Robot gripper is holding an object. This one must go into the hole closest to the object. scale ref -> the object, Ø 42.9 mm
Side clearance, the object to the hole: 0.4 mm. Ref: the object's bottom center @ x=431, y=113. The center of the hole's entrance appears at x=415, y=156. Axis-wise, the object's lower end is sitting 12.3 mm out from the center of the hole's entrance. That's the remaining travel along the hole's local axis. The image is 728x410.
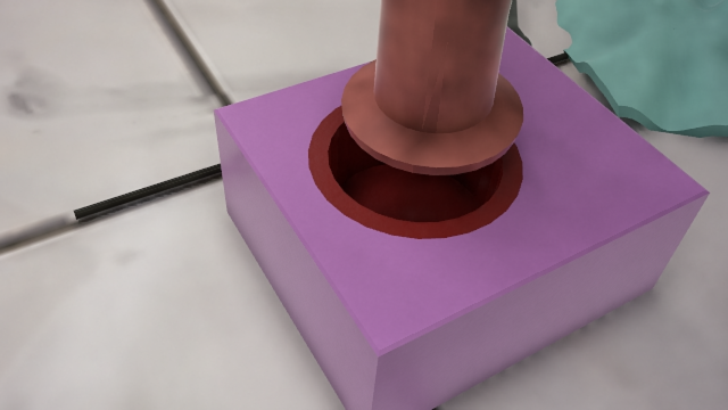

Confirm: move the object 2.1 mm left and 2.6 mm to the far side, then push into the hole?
No. That move goes the wrong way. Shift the object 2.1 mm left and 2.6 mm to the near side. Then push it straight in.
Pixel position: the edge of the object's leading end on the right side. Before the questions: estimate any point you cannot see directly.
x=520, y=124
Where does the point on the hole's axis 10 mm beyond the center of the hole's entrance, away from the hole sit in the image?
x=420, y=126
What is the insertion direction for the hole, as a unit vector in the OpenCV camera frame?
[-0.05, 0.68, 0.73]
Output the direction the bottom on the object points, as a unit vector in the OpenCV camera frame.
[-0.03, 0.67, 0.74]
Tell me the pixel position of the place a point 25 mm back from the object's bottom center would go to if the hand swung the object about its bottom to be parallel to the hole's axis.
x=445, y=23
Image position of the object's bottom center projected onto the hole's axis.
x=421, y=118
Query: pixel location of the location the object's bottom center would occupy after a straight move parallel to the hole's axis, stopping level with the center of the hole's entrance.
x=425, y=150
